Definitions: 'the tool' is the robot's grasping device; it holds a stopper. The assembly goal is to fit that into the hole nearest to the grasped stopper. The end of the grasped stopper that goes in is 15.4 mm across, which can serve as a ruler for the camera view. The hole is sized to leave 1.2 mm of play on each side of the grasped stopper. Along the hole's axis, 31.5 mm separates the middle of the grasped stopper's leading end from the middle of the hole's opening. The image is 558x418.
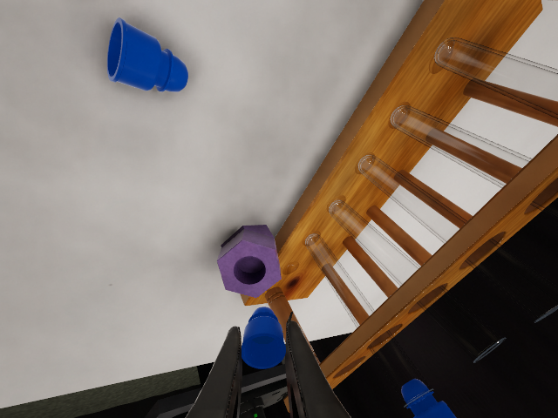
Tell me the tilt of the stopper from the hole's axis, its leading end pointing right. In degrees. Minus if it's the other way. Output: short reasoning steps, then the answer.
Leading end at x=263, y=313
20 mm back along its center line: x=263, y=351
If it were straight, that would be at x=263, y=352
The difference has a component of 0.2 px right
At about 2.76 px/mm, that's 0.2 / 2.76 = 0.1 mm
Its back end leans asin(0.1 / 20) = 0° that way
Final answer: 0

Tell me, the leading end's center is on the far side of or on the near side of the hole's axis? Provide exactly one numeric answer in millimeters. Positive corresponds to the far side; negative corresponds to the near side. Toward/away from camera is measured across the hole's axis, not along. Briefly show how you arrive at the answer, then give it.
Leading end at x=263, y=313, hole at x=249, y=270
Gap along the axis ≈ 31.5 mm
Pushed straight in, it lands at x=263, y=274
Its miss has a component of 3.4 px to the far side
Scale that way ≈ 1.58 px/mm
Offset = 3.4 / 1.58 = 2.2 mm
Final answer: +2.2

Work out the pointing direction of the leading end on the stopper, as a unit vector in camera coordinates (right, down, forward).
[-0.06, -0.29, 0.96]

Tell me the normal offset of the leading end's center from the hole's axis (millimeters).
8.2 mm
